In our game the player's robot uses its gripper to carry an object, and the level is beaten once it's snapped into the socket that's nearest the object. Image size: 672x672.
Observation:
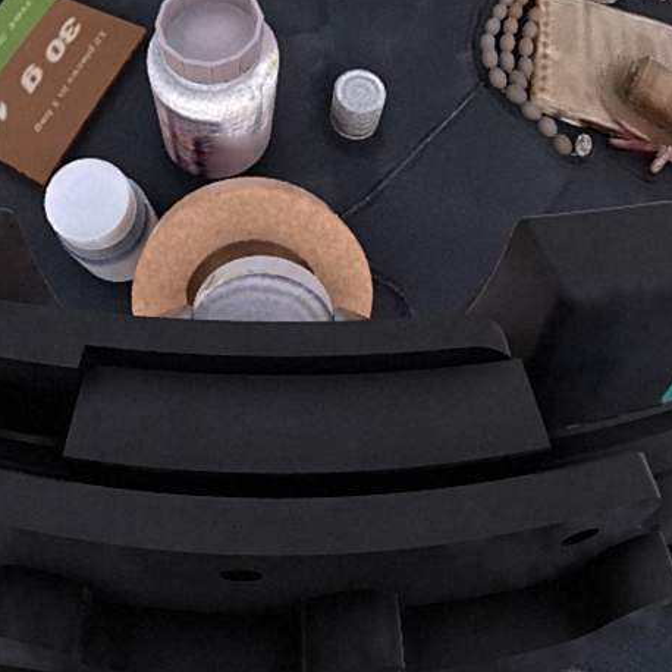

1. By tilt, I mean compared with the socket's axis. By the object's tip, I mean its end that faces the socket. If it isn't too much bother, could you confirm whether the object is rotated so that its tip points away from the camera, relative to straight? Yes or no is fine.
No

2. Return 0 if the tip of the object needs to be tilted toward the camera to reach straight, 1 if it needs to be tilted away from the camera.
1

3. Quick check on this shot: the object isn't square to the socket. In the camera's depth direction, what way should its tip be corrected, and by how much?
Away from the camera, 4°

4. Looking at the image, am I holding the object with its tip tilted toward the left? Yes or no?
No

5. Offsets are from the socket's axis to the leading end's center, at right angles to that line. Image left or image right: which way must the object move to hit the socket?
Image left

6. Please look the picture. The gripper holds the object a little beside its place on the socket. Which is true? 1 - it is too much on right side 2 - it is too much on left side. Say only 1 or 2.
1

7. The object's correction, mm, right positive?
-1.9 mm
